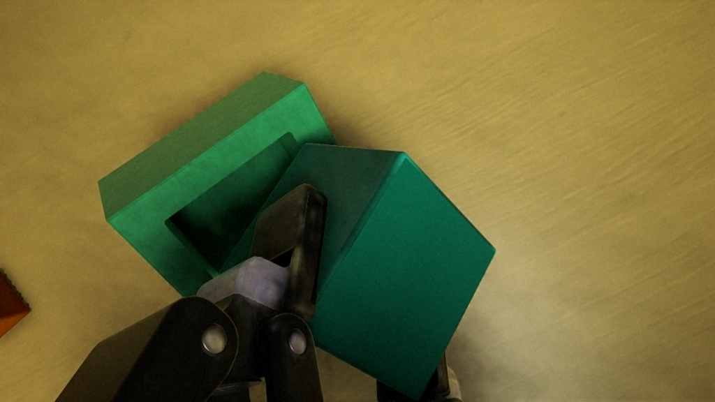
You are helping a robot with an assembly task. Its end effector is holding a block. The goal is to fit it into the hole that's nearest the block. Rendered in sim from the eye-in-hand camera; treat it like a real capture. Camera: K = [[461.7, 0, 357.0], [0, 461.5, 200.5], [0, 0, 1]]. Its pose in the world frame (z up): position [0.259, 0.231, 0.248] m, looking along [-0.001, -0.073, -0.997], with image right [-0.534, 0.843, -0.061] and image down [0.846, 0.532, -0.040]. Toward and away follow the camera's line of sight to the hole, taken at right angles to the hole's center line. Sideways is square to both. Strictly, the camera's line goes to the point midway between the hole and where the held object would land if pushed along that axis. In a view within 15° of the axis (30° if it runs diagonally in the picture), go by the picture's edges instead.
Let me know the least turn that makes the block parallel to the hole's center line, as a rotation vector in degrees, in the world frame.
[-1, 8, -7]

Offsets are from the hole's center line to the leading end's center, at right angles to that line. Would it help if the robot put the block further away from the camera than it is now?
No

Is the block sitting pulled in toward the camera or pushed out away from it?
Pushed out away from the camera, 6.9 mm.
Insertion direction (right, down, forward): [-0.51, -0.32, 0.80]

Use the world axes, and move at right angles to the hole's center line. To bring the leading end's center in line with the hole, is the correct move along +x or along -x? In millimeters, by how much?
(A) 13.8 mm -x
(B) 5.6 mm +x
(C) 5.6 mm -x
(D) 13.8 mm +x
B
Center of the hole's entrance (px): (268, 228)
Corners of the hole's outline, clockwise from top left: (162, 221), (289, 130), (352, 234), (249, 317)
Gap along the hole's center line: 18.3 mm

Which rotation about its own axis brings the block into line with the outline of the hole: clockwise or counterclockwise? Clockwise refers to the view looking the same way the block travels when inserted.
Clockwise

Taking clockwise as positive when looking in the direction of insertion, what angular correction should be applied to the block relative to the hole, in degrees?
16.0°

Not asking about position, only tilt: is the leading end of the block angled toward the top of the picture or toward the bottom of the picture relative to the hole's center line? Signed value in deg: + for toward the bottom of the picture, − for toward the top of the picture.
10.2

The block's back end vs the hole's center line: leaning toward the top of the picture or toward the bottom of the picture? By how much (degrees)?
Up, 10.2 degrees

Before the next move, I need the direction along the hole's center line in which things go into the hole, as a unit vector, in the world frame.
[0.00, -0.66, -0.75]
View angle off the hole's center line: 30.8 degrees
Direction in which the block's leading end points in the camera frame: [-0.59, -0.15, 0.79]

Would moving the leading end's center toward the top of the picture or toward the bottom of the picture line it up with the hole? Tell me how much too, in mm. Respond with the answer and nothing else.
Down, 7.6 mm

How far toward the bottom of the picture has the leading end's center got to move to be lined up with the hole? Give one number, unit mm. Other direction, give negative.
7.6

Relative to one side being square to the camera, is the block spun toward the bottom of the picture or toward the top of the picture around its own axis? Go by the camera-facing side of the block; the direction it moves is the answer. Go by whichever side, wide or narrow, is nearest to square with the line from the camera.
Up
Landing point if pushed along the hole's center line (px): (294, 225)
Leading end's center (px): (316, 244)
